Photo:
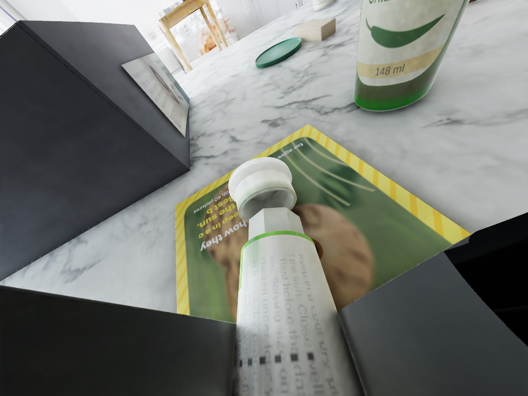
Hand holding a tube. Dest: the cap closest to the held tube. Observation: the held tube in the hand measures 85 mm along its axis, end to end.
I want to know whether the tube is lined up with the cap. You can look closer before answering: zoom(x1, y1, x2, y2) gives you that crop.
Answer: zoom(150, 86, 460, 396)
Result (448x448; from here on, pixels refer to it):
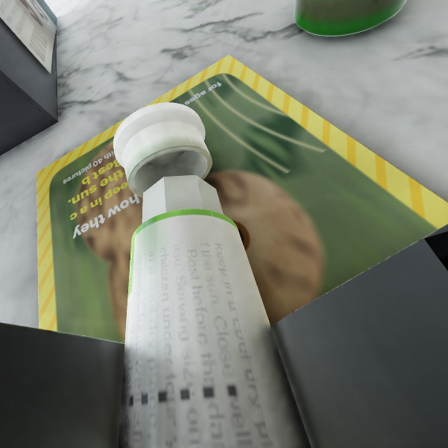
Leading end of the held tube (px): [179, 200]
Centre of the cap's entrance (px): [171, 175]
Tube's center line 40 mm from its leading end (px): [201, 372]
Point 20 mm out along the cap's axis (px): [190, 233]
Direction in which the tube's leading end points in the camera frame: [-0.05, -0.66, 0.75]
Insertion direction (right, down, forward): [-0.25, -0.76, 0.59]
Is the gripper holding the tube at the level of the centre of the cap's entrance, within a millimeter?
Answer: No
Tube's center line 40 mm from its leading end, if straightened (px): [234, 364]
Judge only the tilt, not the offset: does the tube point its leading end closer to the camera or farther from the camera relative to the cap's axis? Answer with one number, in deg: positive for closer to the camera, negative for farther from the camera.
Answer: -13
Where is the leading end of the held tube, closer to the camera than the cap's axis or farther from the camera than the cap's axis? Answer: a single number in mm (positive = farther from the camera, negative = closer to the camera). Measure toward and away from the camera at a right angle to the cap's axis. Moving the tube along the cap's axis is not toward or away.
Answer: 2.5
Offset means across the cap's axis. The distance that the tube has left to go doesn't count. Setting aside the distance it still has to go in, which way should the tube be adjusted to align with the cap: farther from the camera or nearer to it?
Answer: Nearer
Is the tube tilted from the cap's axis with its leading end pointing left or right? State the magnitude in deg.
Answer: Right, 9°
